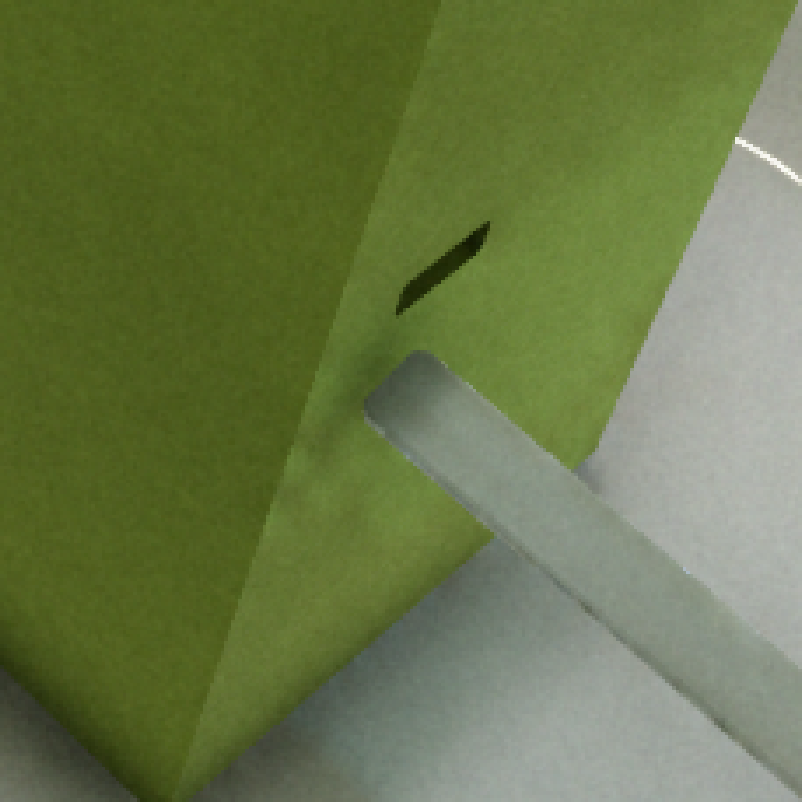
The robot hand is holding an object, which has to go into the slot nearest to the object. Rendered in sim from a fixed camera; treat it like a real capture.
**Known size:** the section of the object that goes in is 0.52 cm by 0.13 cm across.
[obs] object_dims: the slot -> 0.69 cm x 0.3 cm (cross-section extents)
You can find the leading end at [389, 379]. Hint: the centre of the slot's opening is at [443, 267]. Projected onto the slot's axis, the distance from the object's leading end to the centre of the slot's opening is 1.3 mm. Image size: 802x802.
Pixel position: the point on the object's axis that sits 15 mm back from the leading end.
[611, 574]
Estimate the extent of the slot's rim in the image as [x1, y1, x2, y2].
[392, 215, 494, 320]
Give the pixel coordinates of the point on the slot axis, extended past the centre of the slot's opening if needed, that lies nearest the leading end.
[461, 283]
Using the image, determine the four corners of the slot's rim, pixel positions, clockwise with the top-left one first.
[404, 285], [494, 215], [480, 250], [392, 320]
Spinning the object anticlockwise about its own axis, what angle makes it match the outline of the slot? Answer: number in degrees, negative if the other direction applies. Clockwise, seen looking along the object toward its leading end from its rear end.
-19
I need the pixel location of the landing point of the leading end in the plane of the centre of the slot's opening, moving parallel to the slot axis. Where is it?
[370, 363]
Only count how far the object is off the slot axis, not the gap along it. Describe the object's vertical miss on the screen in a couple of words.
Too far down
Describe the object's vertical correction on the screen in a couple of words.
Move it up
